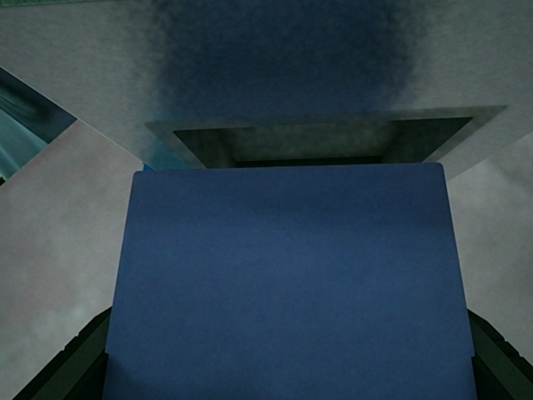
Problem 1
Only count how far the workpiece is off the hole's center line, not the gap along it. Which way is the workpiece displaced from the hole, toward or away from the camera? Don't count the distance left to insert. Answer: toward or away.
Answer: toward
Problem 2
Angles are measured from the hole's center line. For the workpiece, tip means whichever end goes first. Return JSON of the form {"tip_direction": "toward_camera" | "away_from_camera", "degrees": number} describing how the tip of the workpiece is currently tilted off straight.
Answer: {"tip_direction": "toward_camera", "degrees": 3}
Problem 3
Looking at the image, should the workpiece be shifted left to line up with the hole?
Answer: No
